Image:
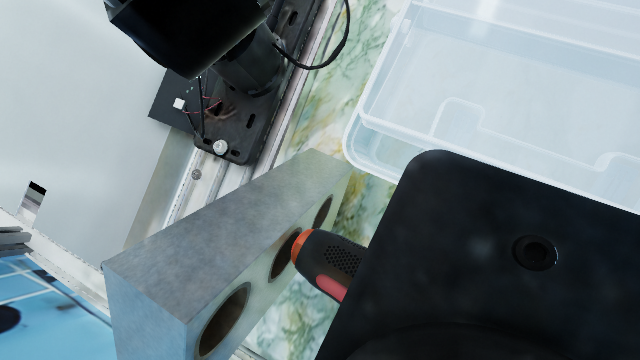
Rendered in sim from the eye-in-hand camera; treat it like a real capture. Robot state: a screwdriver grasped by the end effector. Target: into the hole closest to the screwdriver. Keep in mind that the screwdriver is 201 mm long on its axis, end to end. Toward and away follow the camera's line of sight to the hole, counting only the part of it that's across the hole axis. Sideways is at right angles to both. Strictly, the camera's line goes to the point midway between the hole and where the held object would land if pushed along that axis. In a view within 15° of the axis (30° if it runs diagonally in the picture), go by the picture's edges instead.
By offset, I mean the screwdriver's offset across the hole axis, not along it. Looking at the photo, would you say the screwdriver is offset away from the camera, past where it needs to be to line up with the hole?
No
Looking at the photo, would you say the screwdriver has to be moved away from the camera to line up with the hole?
Yes
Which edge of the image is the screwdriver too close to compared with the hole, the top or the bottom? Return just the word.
top
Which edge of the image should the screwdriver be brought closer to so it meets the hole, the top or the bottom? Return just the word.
bottom
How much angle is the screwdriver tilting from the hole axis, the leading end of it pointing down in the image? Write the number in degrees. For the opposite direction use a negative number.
-1
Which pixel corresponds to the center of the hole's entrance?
[285, 254]
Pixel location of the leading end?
[296, 242]
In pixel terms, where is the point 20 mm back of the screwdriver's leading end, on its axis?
[329, 261]
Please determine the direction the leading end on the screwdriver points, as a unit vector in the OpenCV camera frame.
[-0.86, -0.42, 0.28]
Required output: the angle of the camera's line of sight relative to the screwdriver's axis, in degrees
75
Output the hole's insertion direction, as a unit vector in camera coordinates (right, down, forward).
[-0.87, -0.41, 0.27]
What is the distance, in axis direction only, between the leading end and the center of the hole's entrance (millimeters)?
5.4
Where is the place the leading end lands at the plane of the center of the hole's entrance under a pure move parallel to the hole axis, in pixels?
[287, 237]
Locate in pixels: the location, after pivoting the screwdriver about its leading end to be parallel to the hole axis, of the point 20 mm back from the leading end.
[329, 260]
